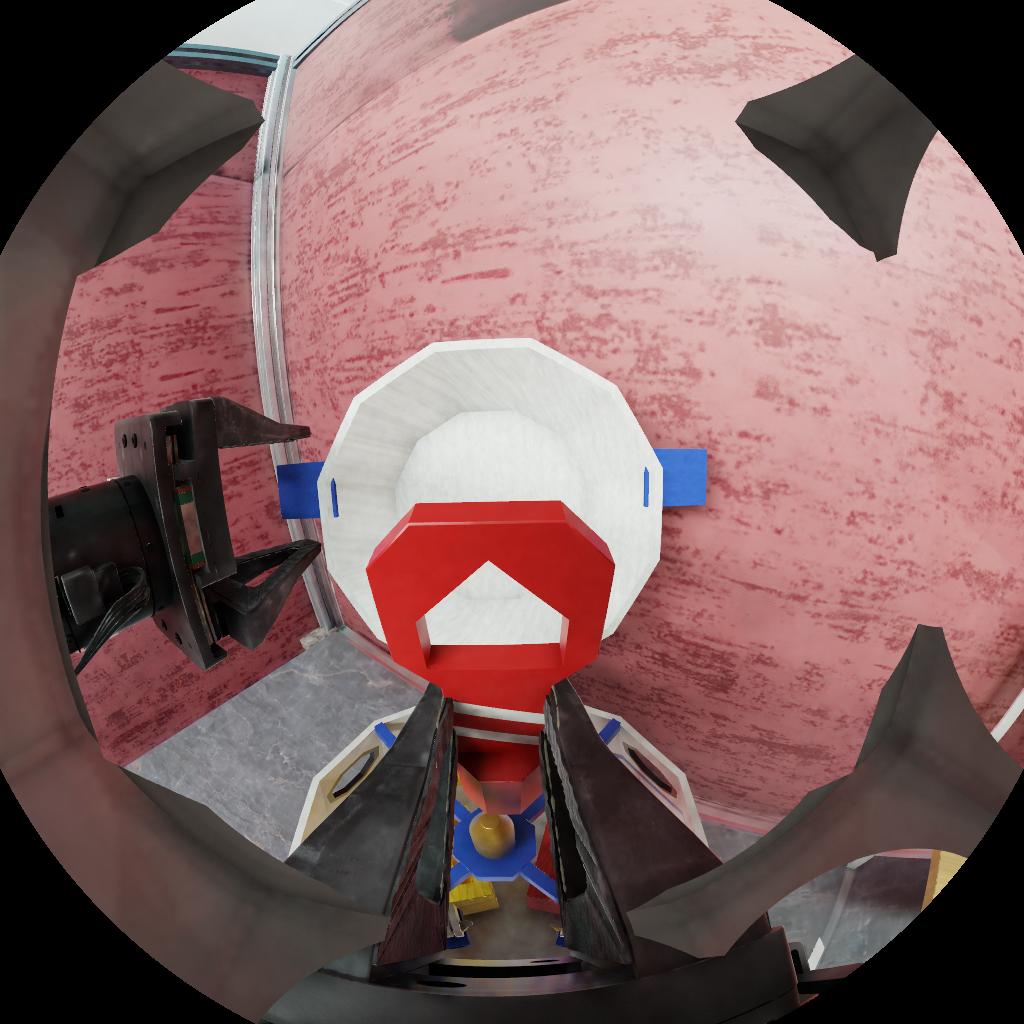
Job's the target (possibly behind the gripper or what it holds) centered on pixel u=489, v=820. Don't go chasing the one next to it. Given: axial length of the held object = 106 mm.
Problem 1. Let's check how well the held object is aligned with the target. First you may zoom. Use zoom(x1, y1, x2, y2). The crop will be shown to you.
zoom(420, 720, 550, 850)
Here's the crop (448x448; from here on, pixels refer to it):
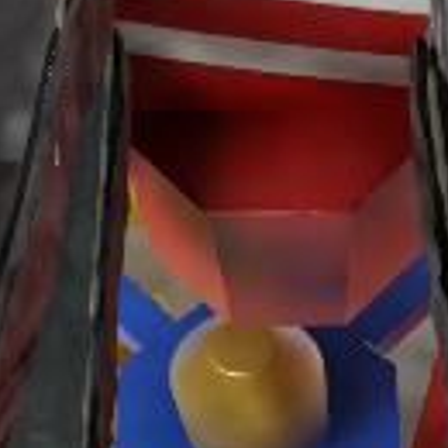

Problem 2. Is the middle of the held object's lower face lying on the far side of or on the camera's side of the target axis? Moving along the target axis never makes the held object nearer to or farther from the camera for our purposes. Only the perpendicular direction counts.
Far side

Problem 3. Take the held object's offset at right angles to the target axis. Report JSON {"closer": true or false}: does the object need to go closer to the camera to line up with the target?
{"closer": true}

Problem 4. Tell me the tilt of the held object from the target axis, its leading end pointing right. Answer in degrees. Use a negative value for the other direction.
0

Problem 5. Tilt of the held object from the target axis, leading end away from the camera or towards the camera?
Away

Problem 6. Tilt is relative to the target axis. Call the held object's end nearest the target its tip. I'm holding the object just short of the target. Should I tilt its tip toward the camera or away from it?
Toward the camera.

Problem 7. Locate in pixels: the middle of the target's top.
(241, 347)

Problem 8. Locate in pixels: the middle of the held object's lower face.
(287, 211)

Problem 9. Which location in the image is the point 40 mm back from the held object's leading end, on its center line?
(274, 28)

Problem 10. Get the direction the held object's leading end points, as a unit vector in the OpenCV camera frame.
[0.01, 0.87, 0.49]

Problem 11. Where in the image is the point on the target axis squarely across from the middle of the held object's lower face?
(229, 292)

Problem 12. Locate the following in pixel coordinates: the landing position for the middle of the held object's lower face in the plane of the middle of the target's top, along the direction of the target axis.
(294, 272)
